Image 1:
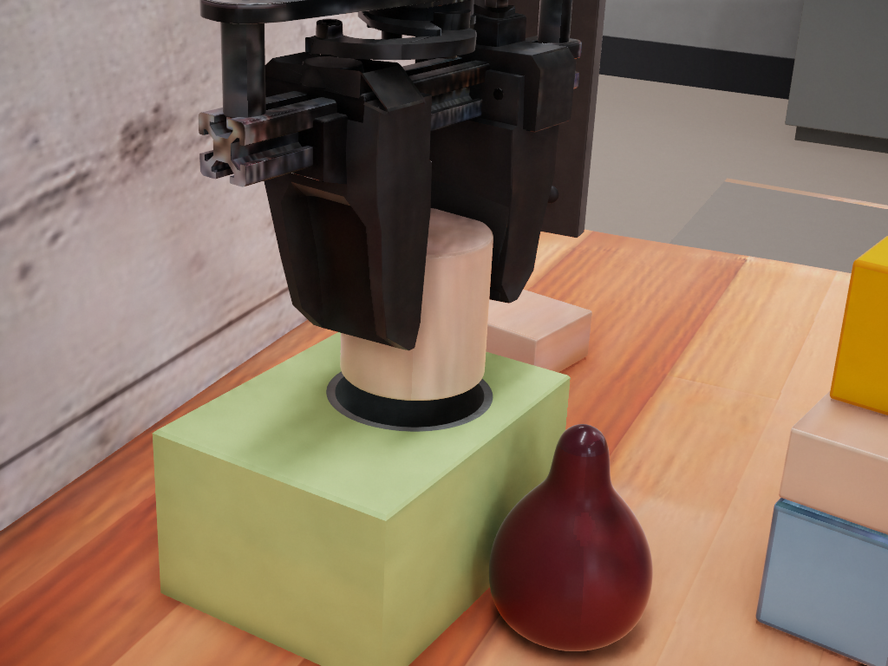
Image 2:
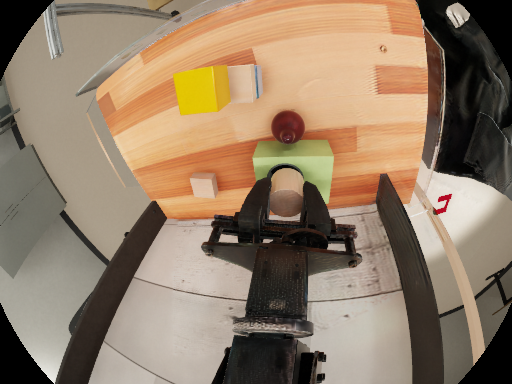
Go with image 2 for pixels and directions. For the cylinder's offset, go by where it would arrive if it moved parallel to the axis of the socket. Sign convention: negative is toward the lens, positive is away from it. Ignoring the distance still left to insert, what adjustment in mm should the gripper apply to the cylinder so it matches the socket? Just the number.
1.9
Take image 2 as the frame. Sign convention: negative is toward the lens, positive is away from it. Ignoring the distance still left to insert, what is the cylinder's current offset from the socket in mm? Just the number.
-1.9
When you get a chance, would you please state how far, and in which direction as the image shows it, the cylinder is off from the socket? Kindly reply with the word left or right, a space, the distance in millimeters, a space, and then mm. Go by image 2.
right 2.0 mm
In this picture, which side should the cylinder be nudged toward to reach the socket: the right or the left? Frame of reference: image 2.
It should be nudged toward the left.
